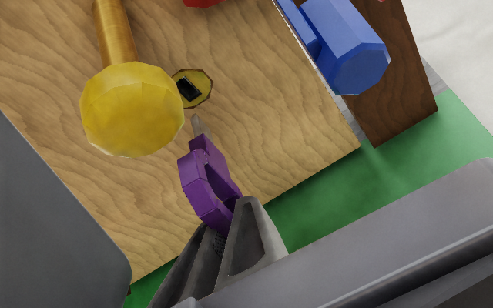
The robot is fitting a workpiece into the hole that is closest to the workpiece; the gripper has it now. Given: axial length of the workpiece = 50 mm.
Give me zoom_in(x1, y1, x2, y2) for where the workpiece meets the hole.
zoom_in(130, 50, 270, 190)
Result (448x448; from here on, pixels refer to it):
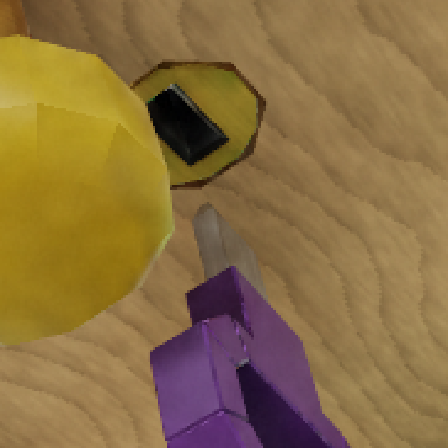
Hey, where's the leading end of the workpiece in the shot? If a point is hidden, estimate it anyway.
[220, 224]
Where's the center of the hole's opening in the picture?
[182, 126]
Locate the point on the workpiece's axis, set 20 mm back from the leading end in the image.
[252, 348]
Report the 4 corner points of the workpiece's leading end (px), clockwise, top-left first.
[191, 206], [209, 195], [249, 241], [231, 251]
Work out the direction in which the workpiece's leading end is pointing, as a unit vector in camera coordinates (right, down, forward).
[-0.23, -0.68, 0.70]
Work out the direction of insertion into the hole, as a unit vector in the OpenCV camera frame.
[-0.31, -0.72, 0.62]
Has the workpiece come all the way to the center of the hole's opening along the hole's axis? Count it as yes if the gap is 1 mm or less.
No
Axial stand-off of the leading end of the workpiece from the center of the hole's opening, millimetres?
17.1 mm
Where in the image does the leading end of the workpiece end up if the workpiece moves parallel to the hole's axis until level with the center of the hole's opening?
[183, 124]
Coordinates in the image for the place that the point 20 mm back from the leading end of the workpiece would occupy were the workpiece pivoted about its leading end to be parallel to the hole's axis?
[269, 357]
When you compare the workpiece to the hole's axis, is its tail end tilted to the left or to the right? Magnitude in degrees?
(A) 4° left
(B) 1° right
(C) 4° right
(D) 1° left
A
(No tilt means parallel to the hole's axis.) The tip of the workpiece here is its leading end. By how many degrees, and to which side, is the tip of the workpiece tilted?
4° to the right
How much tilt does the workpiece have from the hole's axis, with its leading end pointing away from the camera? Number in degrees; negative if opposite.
6
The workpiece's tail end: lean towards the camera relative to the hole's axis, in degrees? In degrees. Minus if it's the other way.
6
